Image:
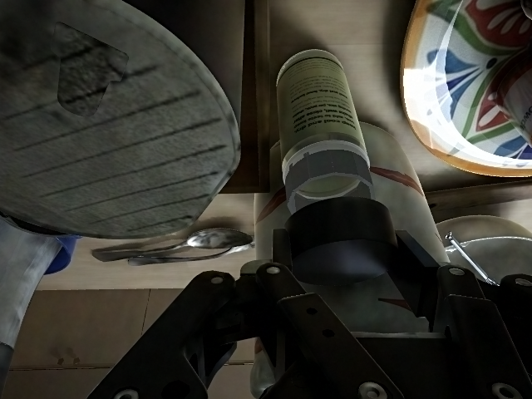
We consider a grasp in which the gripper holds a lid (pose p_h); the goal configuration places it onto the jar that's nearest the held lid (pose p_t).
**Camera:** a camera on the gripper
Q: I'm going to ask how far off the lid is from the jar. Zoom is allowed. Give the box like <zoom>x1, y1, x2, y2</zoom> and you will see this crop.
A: <zoom>230, 120, 430, 320</zoom>
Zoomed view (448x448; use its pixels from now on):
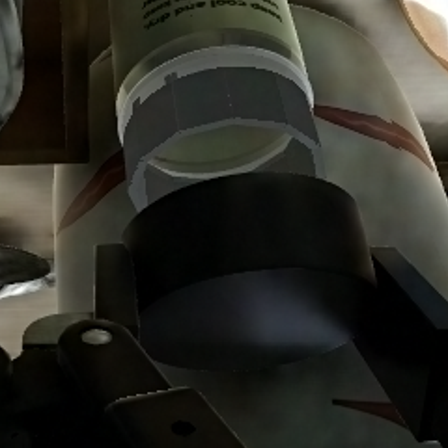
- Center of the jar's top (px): (227, 185)
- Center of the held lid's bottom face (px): (237, 238)
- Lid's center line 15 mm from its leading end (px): (248, 303)
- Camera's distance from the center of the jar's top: 18.2 cm
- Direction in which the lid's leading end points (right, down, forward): [-0.03, -0.82, 0.57]
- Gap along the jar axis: 16.1 mm
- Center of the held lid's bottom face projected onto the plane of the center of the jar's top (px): (226, 178)
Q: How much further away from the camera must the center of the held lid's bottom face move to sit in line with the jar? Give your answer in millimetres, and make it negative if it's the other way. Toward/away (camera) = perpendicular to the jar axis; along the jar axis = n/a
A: 2.5
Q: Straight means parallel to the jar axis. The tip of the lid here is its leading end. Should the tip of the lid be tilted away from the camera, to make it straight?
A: Yes
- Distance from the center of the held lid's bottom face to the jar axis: 2.5 mm
